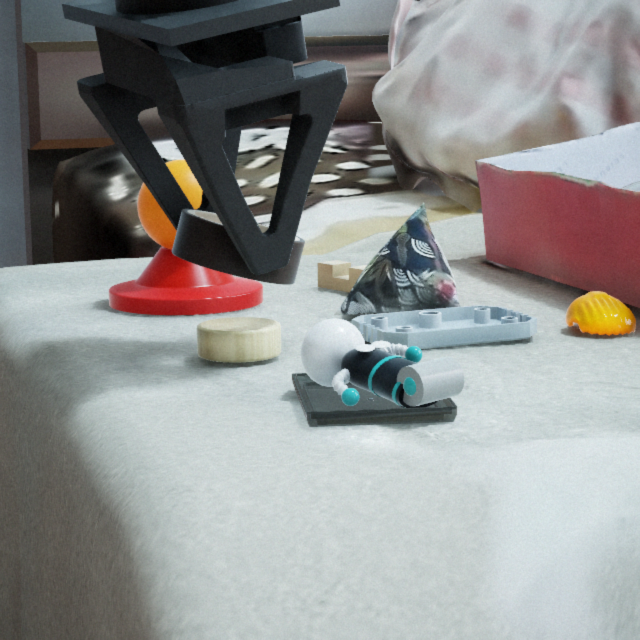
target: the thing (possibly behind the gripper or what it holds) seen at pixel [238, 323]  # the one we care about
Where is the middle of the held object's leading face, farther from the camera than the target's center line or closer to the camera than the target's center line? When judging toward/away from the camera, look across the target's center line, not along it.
Farther

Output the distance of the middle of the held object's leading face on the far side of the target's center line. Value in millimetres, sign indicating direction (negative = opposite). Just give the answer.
8.7

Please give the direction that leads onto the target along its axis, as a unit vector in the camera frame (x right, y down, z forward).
[0.02, 0.98, 0.18]

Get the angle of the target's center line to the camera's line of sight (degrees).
80 degrees

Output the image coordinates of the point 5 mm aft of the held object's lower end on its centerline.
(236, 255)

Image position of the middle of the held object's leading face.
(233, 267)

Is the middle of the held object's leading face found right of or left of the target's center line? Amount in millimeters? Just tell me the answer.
Left, 1.6 mm

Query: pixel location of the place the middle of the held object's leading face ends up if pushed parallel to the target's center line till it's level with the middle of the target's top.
(234, 319)

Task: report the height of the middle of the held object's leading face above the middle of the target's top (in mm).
20.4 mm

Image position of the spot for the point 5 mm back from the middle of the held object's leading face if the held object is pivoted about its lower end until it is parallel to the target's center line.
(232, 254)

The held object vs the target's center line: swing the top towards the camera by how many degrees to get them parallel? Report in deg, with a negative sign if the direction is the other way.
1

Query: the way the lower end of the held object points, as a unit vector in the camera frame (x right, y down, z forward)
[-0.25, 0.96, 0.13]
